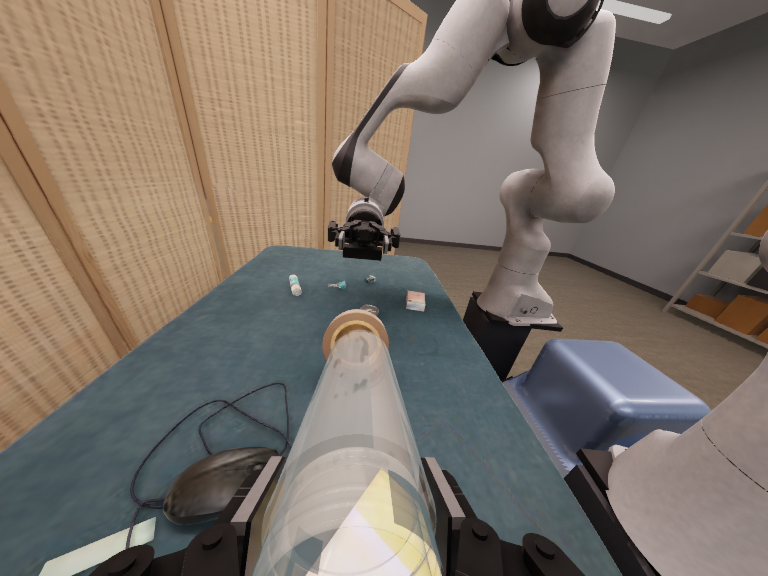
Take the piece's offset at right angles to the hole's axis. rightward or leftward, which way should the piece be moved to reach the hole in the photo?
leftward
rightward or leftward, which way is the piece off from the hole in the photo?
rightward
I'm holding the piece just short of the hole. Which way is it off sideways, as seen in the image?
Right.
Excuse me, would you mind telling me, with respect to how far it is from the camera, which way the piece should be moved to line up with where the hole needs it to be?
Farther from the camera
